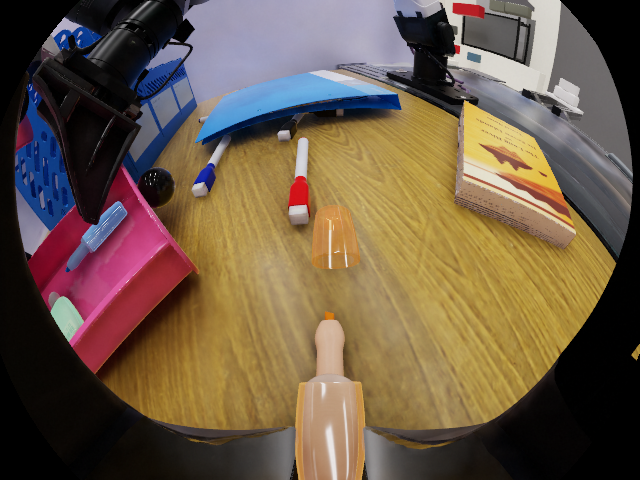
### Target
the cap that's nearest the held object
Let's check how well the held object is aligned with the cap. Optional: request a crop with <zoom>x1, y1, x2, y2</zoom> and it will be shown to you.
<zoom>210, 190, 410, 390</zoom>
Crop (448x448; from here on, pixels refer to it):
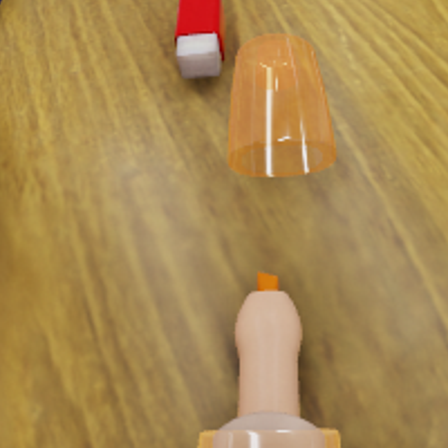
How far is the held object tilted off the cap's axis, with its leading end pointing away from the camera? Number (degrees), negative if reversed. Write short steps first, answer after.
If it were straight, the held object would be seen about 69° from end-on
It's seen about 67° from end-on
Its rear end leans 69 - 67 = 2° nearer to the camera, so its leading end points further from the camera
Final answer: 2
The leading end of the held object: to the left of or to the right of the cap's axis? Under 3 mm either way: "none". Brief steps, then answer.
Leading end at (267, 272), cap at (281, 159)
Gap along the axis ≈ 26.3 mm
Pushed straight in, it lands at (263, 166)
Its miss has a component of 18.6 px to the left
Scale that way ≈ 4.35 px/mm
Offset = 18.6 / 4.35 = 4.3 mm
Final answer: Left
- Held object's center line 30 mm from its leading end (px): (269, 416)
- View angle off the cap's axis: 56°
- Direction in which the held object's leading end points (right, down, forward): [0.01, -0.76, 0.66]
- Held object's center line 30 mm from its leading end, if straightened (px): (271, 416)
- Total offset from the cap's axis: 5.0 mm
